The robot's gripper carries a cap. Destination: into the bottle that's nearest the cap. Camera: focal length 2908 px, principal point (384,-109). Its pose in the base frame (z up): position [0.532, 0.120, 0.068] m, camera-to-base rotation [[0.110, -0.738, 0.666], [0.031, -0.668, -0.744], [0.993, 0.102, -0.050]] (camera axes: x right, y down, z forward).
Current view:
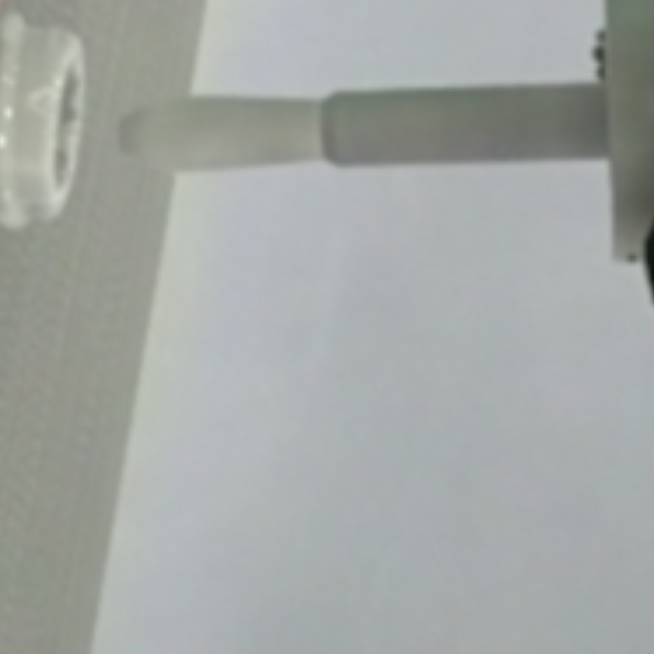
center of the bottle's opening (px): (68,126)
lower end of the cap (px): (120,136)
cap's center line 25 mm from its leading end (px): (570,121)
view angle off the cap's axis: 81°
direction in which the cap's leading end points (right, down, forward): [-1.00, 0.04, 0.07]
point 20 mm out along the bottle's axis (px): (426,164)
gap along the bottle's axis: 3 mm
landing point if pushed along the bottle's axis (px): (68,130)
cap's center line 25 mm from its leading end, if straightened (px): (568,184)
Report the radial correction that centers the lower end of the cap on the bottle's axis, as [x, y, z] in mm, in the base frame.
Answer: [0.0, 0.4, 0.0]
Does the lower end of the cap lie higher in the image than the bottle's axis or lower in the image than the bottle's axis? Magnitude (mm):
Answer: 0 mm
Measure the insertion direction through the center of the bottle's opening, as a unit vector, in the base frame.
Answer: [0.00, 0.00, -1.00]
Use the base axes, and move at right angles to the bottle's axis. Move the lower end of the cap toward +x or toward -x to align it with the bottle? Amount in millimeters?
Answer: 0 mm
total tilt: 8°
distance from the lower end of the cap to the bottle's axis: 0 mm
